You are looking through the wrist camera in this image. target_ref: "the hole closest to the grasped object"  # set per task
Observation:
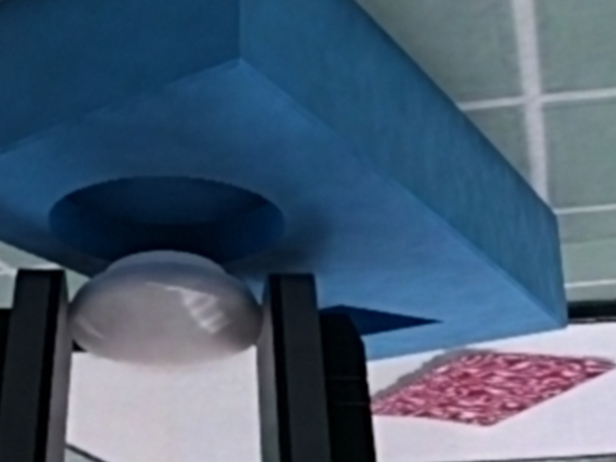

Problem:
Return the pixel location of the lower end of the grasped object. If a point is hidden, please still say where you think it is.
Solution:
(165, 282)

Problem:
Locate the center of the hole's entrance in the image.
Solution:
(166, 226)

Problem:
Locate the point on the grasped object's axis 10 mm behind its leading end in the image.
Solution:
(164, 341)

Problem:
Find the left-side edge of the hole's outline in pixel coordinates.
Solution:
(47, 224)

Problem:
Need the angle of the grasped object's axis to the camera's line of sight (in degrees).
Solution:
62°

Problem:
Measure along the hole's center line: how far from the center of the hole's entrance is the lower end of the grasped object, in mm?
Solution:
2 mm

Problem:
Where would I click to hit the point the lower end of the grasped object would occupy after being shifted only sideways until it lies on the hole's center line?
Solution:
(166, 242)

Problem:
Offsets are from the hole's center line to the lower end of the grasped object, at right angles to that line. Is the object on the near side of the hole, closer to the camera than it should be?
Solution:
No

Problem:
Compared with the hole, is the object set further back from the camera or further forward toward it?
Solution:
Further back

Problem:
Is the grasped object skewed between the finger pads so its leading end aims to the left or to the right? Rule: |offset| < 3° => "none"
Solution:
none

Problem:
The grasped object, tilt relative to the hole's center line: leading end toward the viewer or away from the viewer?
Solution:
away

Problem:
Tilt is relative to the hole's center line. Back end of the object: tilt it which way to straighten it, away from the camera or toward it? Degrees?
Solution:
Away from the camera, 9°
